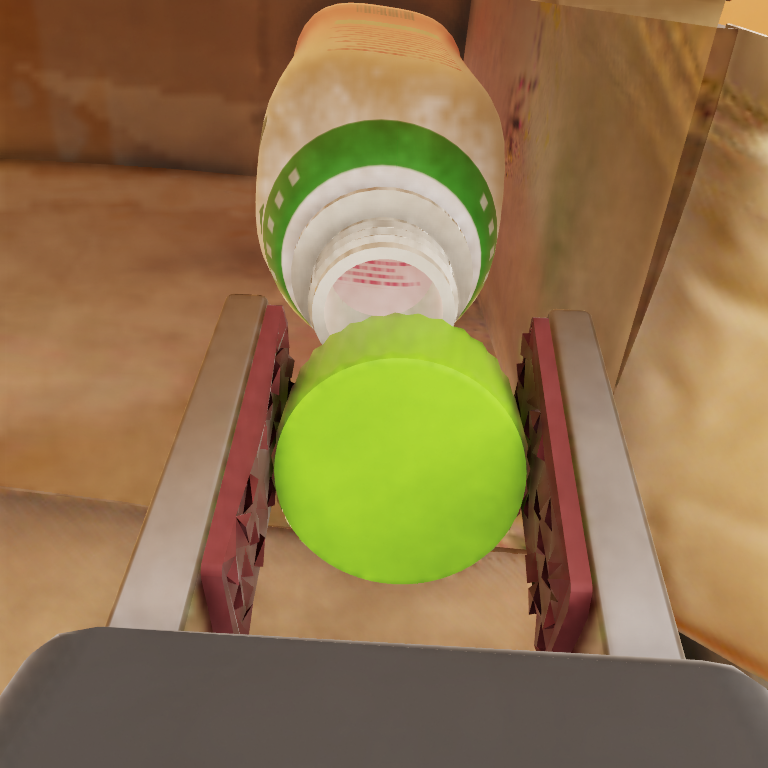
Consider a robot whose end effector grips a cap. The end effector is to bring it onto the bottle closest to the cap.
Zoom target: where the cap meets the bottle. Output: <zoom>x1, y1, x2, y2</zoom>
<zoom>210, 180, 590, 560</zoom>
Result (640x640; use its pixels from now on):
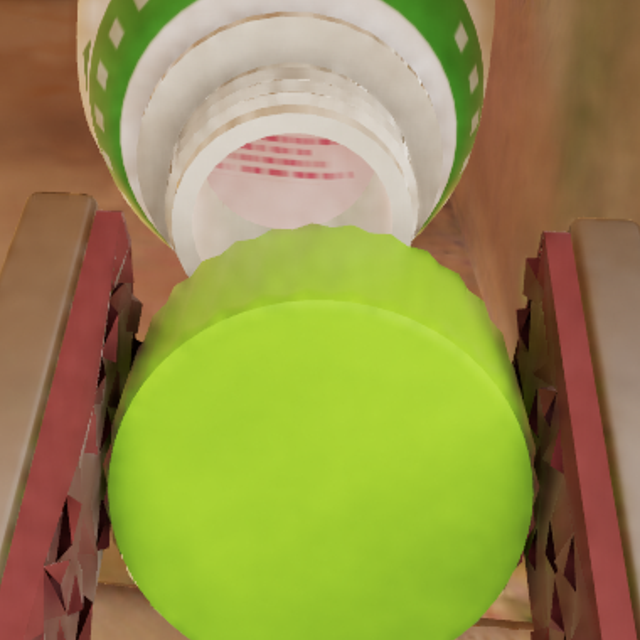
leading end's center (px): (322, 410)
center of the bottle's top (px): (292, 226)
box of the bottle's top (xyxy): [173, 113, 413, 328]
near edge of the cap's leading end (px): (314, 222)
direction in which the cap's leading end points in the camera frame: [0.04, -0.35, 0.94]
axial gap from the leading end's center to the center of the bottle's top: 32.5 mm
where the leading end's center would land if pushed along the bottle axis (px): (310, 227)
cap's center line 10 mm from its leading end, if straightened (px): (327, 488)
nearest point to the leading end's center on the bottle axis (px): (300, 409)
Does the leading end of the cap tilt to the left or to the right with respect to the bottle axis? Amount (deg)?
right, 3 degrees
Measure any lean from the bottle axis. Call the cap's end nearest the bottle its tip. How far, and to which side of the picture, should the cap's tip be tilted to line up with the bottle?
3° to the left
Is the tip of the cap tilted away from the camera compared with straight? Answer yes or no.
yes
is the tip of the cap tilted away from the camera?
yes
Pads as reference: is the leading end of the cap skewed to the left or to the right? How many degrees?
0 degrees
